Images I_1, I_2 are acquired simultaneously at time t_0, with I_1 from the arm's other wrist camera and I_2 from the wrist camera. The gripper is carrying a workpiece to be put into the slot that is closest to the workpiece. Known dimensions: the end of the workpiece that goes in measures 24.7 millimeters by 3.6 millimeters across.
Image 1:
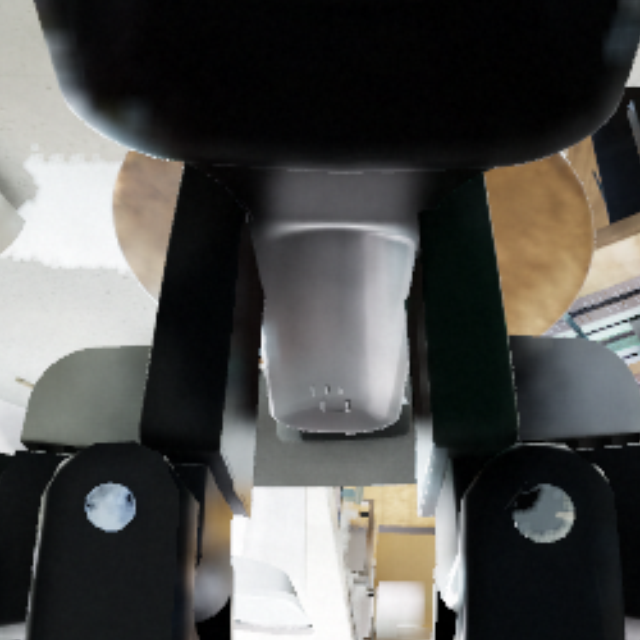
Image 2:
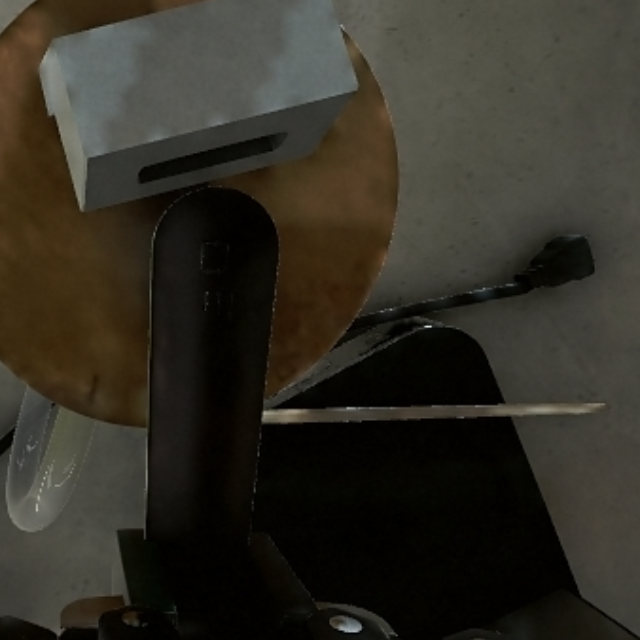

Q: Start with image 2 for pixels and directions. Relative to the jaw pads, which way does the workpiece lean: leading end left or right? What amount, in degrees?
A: right, 2 deg
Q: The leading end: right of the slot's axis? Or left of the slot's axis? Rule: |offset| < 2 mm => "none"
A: none
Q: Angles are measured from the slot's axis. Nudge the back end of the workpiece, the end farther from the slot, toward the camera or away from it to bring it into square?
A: Toward the camera
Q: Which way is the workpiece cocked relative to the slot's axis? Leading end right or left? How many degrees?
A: right, 20 deg
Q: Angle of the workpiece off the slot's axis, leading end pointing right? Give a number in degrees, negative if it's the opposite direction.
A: 20
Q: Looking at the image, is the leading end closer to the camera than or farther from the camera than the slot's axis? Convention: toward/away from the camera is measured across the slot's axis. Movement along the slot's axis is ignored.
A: closer
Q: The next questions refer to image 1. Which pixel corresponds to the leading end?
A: [334, 425]
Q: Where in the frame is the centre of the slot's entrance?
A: [341, 420]
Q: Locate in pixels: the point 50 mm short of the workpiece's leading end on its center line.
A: [338, 344]
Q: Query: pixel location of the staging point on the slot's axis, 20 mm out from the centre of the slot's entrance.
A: [311, 414]
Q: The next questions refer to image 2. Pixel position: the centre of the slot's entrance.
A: [211, 158]
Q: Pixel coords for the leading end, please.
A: [219, 188]
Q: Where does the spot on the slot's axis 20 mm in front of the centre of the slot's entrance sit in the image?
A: [239, 253]
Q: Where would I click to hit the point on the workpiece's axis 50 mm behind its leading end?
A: [201, 444]
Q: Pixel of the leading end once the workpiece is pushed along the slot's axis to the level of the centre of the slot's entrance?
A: [209, 155]
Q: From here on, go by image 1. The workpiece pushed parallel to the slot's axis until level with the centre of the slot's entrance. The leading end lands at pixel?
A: [343, 427]
